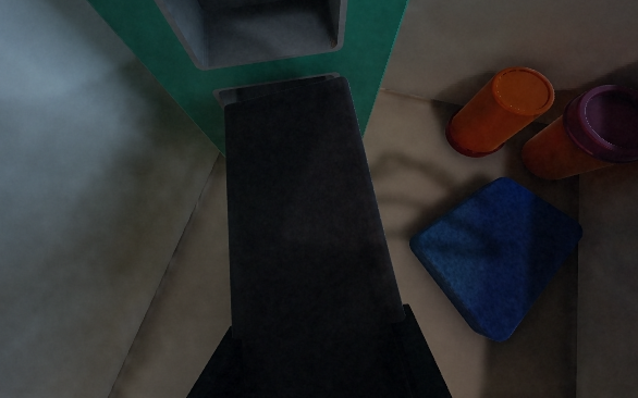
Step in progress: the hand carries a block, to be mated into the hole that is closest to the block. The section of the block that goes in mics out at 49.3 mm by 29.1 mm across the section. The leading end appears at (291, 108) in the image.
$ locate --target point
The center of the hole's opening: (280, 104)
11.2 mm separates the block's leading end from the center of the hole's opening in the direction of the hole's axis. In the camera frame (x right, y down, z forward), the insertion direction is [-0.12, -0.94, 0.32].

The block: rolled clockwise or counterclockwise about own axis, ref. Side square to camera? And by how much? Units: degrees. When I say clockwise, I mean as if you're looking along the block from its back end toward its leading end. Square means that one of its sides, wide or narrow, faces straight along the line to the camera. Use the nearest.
counterclockwise, 10°
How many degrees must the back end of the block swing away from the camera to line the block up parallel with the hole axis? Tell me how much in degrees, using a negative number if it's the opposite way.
1
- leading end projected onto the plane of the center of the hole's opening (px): (288, 87)
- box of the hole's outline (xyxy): [216, 74, 335, 127]
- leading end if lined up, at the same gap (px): (283, 124)
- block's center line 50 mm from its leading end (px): (307, 224)
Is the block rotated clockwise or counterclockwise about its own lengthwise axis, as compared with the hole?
counterclockwise
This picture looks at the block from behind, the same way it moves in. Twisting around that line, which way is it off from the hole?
Counterclockwise.
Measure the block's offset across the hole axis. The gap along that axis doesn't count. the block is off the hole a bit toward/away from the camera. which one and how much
toward, 11.7 mm
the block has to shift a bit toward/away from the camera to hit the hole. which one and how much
away, 11.7 mm
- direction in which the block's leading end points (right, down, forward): [-0.13, -0.94, 0.33]
